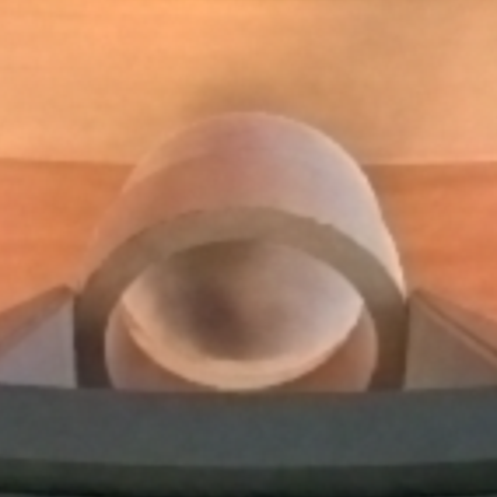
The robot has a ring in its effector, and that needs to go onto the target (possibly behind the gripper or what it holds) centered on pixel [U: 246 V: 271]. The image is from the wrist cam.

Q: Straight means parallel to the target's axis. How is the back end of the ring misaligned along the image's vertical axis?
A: Tilted down
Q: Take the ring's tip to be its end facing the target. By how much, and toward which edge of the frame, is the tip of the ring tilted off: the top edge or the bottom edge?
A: 17° toward the top edge
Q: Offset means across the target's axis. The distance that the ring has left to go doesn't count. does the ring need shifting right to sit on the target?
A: yes
